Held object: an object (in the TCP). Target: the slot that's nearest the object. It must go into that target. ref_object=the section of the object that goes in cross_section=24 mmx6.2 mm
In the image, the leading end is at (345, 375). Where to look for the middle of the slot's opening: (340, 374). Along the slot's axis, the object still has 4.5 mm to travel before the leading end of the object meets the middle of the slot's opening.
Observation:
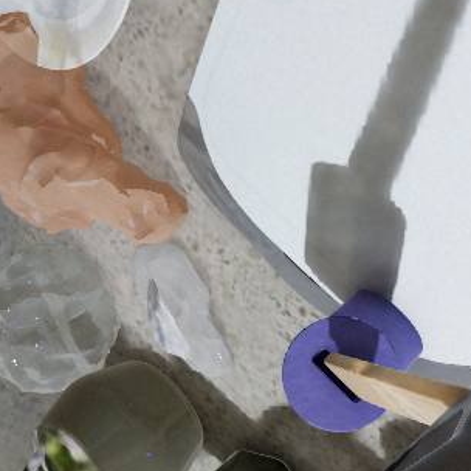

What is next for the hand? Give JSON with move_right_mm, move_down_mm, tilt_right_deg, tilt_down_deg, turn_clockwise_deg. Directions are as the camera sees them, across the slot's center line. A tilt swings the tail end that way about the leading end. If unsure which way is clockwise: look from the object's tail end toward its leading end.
{"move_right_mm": -1.9, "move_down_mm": -0.6, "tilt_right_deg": -10, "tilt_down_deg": -5, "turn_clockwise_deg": 0}
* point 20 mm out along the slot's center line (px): (342, 373)
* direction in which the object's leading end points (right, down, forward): [-0.18, 0.22, 0.96]
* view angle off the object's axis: 12.9°
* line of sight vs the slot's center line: 1.9°
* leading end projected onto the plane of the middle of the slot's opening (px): (345, 375)
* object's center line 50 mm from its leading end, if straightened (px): (351, 373)
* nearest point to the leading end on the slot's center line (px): (341, 373)
